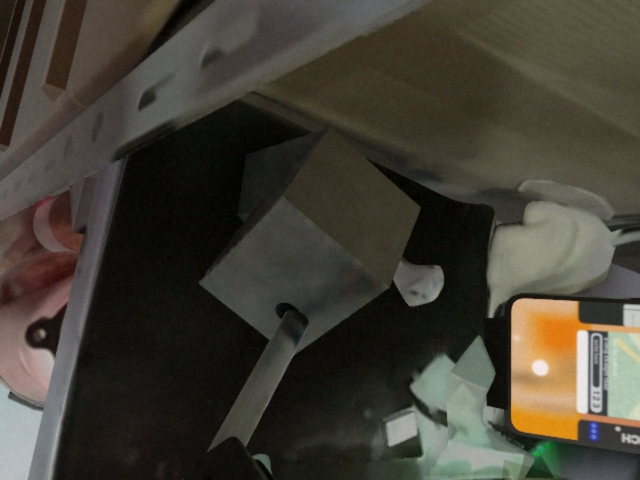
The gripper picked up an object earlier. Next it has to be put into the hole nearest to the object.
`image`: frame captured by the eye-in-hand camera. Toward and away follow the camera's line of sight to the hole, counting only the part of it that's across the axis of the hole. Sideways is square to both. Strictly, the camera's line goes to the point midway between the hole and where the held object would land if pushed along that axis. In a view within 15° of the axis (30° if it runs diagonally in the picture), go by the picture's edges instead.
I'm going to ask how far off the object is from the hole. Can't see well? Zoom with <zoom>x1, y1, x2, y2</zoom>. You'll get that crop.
<zoom>220, 270, 350, 400</zoom>
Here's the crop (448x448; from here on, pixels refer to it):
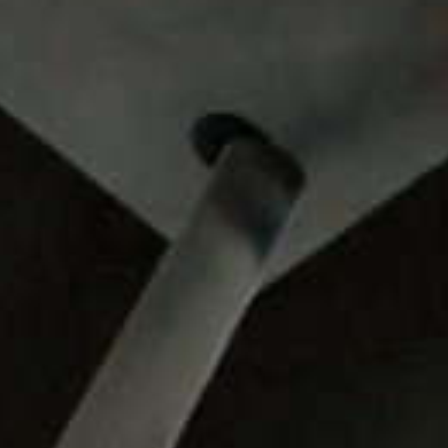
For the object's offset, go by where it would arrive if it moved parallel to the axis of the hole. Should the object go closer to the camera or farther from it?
Farther
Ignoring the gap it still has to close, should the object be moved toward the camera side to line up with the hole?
No
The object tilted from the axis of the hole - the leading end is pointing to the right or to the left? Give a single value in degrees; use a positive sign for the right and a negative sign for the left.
0
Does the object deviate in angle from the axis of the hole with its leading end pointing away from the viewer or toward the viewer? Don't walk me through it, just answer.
toward
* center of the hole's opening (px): (234, 148)
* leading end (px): (273, 154)
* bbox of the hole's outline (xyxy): [190, 112, 278, 184]
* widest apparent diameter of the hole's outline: 96 px
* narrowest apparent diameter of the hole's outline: 62 px
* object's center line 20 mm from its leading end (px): (188, 311)
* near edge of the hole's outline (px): (249, 120)
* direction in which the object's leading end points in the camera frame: [0.38, -0.66, 0.64]
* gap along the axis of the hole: 2 mm
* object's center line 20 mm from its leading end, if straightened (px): (196, 298)
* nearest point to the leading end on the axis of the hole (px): (225, 163)
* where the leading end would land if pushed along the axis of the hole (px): (281, 139)
